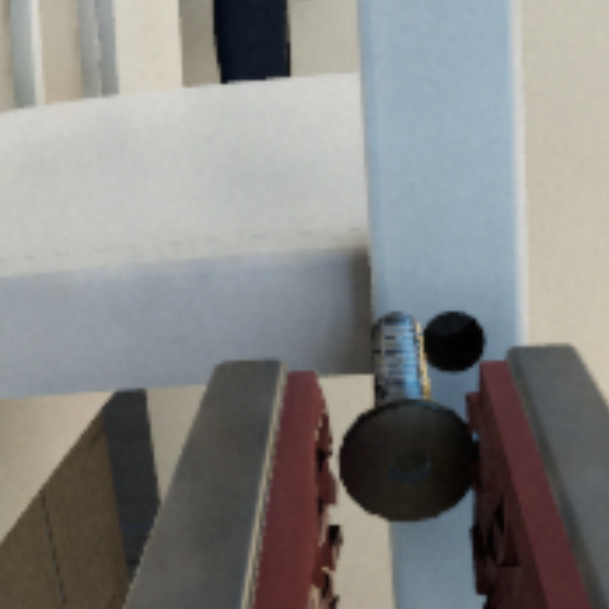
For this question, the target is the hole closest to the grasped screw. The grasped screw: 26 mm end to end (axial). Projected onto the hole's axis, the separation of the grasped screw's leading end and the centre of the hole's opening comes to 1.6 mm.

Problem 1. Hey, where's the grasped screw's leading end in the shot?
(395, 333)

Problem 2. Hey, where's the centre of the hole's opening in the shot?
(453, 342)

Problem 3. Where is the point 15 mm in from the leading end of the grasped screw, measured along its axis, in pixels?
(402, 400)

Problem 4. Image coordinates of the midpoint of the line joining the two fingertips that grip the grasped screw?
(400, 461)

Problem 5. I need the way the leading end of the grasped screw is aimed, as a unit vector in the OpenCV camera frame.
[-0.06, -0.42, 0.90]

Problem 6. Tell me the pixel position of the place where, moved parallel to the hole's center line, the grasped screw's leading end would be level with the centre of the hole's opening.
(395, 328)

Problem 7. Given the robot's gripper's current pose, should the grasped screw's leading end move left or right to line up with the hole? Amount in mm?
5.4 mm right

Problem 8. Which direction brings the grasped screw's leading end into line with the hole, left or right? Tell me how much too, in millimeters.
5.4 mm right

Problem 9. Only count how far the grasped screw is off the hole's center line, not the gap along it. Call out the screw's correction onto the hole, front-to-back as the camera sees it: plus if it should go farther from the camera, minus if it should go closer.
+2.2 mm

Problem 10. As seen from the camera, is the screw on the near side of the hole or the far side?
near

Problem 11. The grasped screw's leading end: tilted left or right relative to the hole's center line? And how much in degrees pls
1° left

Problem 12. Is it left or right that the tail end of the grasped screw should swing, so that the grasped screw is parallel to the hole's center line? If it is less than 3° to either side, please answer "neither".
neither

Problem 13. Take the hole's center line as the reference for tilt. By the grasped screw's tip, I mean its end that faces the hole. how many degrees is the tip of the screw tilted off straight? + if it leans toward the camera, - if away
+5°

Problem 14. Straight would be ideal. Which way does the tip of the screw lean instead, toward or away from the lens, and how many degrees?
Toward the lens, 5°
